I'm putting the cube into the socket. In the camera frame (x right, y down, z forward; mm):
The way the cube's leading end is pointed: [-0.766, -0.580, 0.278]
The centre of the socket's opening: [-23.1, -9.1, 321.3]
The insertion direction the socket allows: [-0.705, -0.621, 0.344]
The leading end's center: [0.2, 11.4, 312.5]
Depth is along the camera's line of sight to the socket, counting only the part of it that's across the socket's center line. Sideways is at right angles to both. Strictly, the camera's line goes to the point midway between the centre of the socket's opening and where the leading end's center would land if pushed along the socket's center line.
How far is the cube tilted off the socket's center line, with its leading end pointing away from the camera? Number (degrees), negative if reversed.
-4

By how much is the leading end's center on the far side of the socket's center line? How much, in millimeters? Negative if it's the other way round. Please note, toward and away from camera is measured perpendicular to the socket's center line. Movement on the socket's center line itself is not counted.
2.4

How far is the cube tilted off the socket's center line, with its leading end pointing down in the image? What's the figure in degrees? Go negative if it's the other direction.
4
